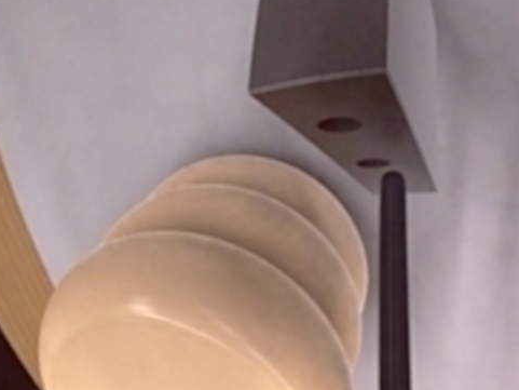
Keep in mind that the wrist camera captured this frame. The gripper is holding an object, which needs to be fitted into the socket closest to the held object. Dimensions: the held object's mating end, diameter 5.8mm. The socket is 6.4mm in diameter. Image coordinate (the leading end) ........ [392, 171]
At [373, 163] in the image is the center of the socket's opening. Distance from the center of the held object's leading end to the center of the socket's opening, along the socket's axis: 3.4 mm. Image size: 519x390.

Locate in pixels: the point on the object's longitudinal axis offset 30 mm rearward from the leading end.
[394, 340]
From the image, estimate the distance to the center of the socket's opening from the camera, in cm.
8.6 cm
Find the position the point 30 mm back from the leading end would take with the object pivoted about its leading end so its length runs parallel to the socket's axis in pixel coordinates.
[393, 341]
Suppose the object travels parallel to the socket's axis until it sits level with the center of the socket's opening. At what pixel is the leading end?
[392, 153]
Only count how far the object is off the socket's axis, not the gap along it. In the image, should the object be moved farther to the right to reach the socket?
No
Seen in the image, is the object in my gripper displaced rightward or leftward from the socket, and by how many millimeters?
Rightward, 3.5 mm
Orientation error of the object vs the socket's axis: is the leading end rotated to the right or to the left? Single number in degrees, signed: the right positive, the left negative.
-0.4
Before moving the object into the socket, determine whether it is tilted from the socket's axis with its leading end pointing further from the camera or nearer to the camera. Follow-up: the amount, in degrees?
nearer, 2.5°
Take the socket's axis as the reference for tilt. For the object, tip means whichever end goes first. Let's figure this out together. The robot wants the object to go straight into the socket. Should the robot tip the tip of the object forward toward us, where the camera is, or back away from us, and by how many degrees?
Back away from us, 2.5 degrees.
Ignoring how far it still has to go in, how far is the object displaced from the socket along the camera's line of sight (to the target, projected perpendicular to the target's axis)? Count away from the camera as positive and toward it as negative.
-6.5 mm
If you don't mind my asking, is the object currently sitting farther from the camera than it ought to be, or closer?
closer
